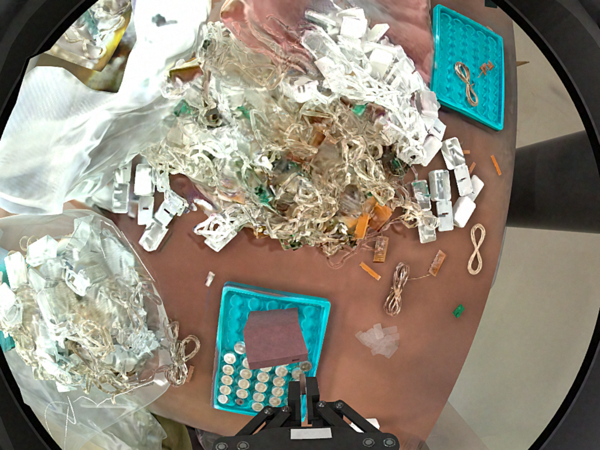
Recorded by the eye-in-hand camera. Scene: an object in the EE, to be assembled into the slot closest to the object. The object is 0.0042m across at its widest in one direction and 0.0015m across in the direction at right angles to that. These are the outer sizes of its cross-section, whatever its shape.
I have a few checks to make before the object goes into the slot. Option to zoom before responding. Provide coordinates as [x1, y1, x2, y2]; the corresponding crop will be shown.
[250, 330, 350, 430]
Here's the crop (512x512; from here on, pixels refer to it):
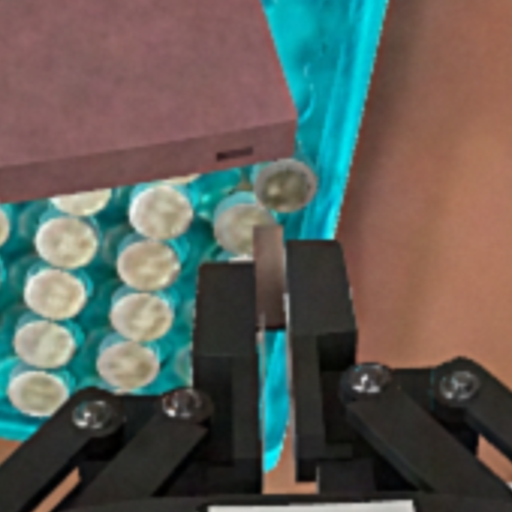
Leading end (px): (267, 228)
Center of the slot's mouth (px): (234, 154)
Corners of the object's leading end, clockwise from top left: (252, 224), (282, 224), (282, 232), (252, 232)
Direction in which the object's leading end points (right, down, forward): [-0.02, -0.16, 0.99]
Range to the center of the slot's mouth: 20.5 cm
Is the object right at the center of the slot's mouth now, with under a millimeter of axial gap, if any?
No
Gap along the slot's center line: 4 mm
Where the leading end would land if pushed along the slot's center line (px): (259, 202)
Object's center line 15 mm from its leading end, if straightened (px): (294, 319)
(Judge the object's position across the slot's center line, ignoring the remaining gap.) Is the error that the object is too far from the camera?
Yes
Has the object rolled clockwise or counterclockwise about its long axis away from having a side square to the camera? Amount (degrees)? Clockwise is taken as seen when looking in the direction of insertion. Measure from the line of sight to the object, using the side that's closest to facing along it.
Unclear from this view: probably between 35° clockwise and 10° counterclockwise. A closer look or another angle would help.
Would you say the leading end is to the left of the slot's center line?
No
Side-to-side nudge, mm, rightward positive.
-1 mm
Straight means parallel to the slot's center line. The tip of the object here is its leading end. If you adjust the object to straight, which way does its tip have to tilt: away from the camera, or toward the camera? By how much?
Toward the camera, 25 degrees
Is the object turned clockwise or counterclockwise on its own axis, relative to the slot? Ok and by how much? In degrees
Unclear from this view: probably between 38° clockwise and 8° counterclockwise. A closer look or another angle would help.
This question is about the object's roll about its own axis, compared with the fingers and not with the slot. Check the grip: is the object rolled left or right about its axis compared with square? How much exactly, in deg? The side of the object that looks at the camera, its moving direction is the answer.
Hard to tell from this view: somewhere between 33° left and 13° right. I'd look again from closer, or from another side.
